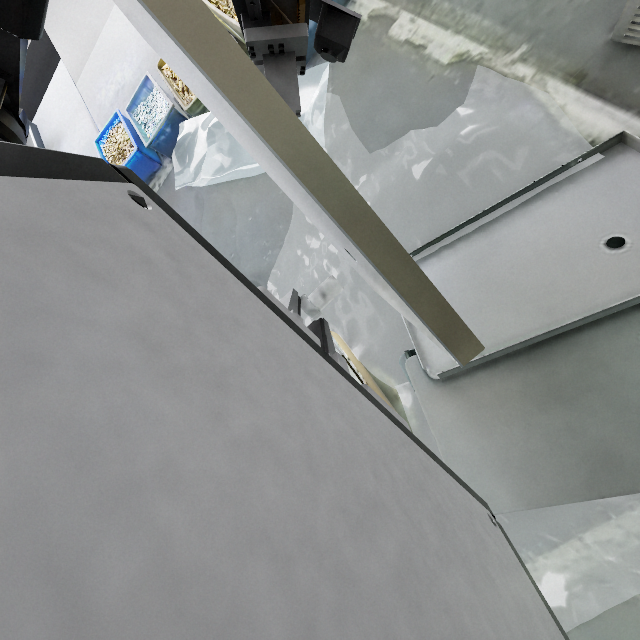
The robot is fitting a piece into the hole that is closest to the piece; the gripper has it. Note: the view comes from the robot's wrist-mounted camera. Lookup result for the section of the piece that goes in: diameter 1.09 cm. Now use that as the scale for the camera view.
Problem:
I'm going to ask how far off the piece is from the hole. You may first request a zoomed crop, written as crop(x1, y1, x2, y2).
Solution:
crop(290, 230, 400, 340)
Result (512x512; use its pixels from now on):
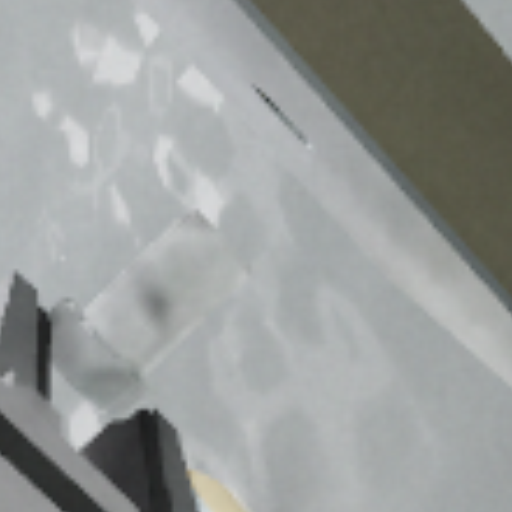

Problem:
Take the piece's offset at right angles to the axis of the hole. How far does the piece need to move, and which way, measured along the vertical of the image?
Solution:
5.3 mm toward the top

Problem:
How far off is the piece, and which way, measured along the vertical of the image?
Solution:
5.3 mm toward the bottom
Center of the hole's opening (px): [285, 118]
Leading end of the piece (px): [224, 238]
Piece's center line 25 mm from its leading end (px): [75, 379]
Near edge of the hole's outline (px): [286, 115]
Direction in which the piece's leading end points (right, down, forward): [0.72, -0.68, -0.12]
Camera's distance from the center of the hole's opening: 17.3 cm
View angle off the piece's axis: 89°

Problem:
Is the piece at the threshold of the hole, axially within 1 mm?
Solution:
No
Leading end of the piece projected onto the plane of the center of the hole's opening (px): [316, 150]
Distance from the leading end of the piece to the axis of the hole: 5.9 mm
